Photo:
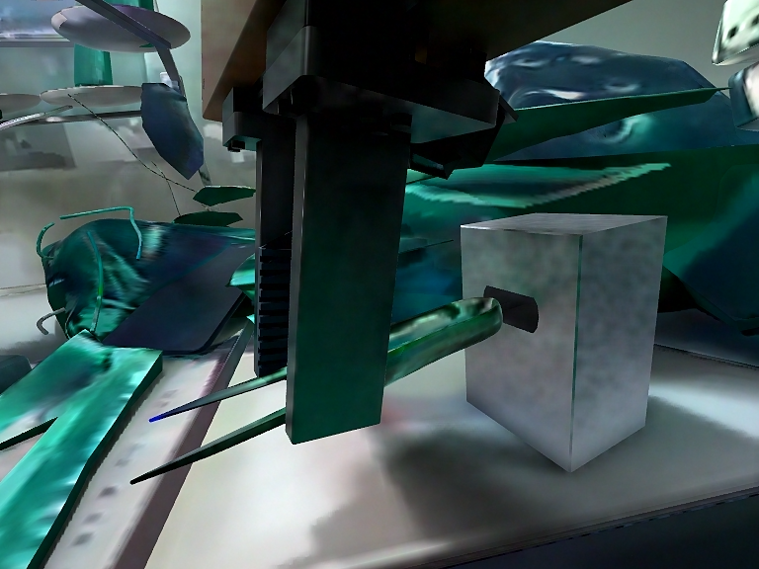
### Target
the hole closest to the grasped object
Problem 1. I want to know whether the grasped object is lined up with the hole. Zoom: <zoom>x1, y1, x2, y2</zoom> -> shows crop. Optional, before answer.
<zoom>340, 180, 590, 430</zoom>
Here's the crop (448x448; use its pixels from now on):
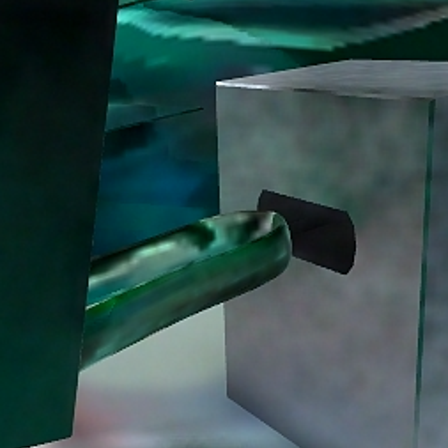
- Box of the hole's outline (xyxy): [256, 191, 356, 272]
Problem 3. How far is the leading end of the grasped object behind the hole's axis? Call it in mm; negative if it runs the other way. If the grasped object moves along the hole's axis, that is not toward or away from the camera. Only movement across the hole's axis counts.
2.6
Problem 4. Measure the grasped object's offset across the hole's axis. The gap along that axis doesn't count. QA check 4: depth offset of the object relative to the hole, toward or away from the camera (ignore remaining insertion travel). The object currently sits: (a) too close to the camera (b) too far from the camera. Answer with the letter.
b
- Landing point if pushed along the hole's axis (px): (291, 228)
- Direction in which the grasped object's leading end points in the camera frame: [0.88, -0.27, 0.39]
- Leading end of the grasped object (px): (280, 231)
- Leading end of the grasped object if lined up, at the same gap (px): (290, 233)
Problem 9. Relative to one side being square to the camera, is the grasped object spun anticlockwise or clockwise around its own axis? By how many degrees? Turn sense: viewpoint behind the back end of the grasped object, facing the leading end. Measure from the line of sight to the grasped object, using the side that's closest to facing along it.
Clockwise, 30°
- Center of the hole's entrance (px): (302, 230)
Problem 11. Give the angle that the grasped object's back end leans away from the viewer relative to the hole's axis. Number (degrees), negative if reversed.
3
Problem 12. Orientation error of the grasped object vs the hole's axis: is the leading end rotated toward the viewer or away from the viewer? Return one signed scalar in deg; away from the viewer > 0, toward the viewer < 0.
-3
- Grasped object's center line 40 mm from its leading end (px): (112, 298)
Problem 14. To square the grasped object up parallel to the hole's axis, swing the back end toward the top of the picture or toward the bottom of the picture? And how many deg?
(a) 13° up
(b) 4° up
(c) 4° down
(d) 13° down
b
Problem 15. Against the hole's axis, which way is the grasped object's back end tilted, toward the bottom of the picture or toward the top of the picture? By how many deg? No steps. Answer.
Down, 4°
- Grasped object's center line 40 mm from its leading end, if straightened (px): (112, 282)
